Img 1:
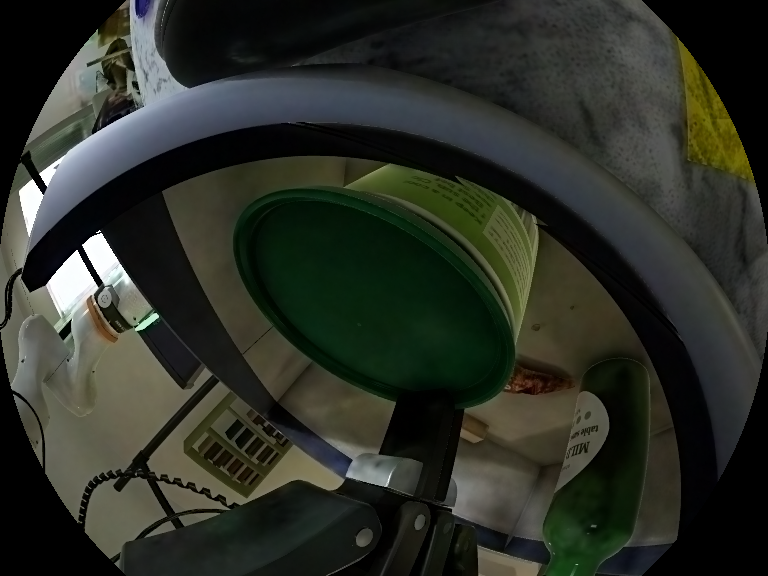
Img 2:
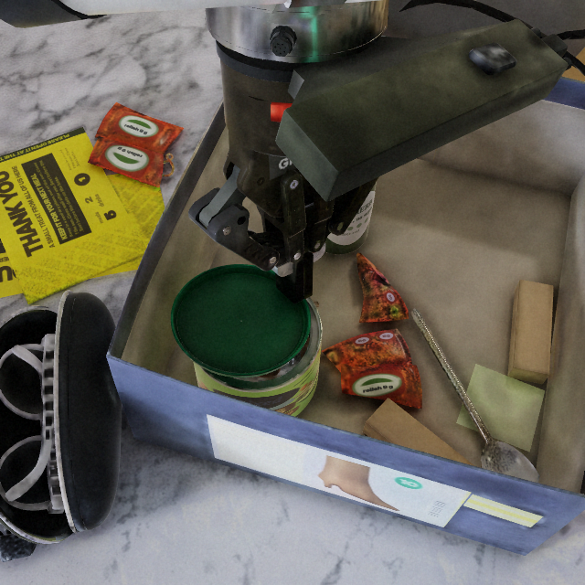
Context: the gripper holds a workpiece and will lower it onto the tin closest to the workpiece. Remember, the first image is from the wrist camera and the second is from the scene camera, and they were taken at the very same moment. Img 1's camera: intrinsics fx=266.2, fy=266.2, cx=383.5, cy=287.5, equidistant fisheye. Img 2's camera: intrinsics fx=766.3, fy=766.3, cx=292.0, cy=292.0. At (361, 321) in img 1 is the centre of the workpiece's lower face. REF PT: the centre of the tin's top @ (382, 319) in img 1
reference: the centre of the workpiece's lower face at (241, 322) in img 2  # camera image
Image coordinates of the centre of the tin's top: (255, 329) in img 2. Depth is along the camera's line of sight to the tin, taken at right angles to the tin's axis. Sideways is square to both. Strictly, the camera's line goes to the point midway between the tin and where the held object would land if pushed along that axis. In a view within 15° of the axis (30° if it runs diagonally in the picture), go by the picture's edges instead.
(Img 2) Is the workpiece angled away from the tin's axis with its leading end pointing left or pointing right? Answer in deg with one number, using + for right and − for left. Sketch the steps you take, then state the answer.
Leading end at (241, 322)
10 mm back along its center line: (241, 312)
If it were straight, that would be at (240, 314)
The difference has a component of 1.3 px right
At about 1.61 px/mm, that's 1.3 / 1.61 = 0.8 mm
Its back end leans asin(0.8 / 10) = 5° that way, so its leading end points left
Final answer: -5
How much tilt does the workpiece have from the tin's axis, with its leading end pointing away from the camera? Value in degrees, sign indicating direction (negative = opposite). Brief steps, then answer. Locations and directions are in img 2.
Leading end at (241, 322)
10 mm back along its center line: (241, 312)
If it were straight, that would be at (240, 314)
The difference has a component of 1.6 px away from the camera
At about 1.39 px/mm, that's 1.6 / 1.39 = 1.2 mm
Its back end leans asin(1.2 / 10) = 7° that way, so its leading end points towards the camera
Final answer: -7
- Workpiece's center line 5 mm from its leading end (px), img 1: (352, 334)
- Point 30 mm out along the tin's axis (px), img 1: (326, 388)
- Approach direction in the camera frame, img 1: [0.53, -0.60, 0.60]
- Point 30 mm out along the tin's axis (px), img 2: (254, 305)
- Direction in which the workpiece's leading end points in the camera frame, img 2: [-0.09, 0.63, 0.77]
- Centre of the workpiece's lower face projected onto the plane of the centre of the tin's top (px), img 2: (241, 329)
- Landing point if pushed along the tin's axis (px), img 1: (379, 300)
